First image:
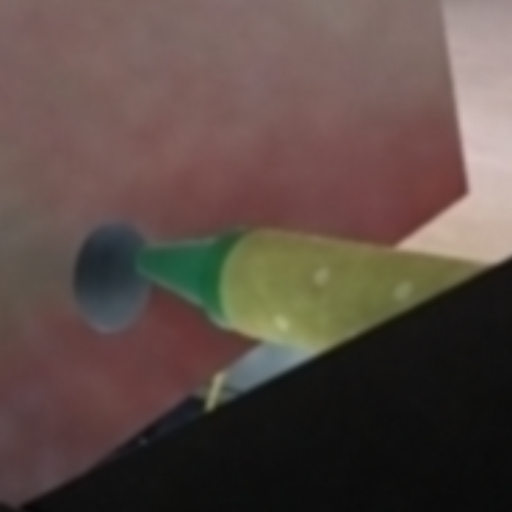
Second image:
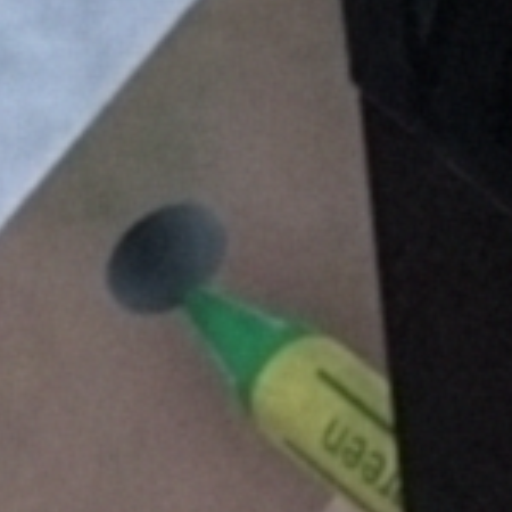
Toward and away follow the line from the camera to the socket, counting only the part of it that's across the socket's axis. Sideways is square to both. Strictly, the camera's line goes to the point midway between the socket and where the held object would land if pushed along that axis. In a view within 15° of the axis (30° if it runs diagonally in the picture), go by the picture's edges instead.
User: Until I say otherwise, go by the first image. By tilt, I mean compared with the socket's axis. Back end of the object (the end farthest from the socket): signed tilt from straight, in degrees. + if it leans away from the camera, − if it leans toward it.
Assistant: -8°
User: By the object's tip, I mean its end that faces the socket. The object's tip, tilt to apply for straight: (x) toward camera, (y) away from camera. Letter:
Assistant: x
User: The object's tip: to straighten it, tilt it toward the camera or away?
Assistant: Toward, by 8°.
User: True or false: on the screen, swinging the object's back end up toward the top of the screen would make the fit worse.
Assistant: False
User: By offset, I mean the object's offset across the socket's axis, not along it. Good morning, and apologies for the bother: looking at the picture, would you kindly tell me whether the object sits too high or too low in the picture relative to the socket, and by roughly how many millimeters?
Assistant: Too high, by 2 mm
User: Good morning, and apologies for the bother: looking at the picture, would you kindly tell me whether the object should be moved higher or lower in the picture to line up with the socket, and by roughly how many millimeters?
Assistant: Lower, by 2 mm
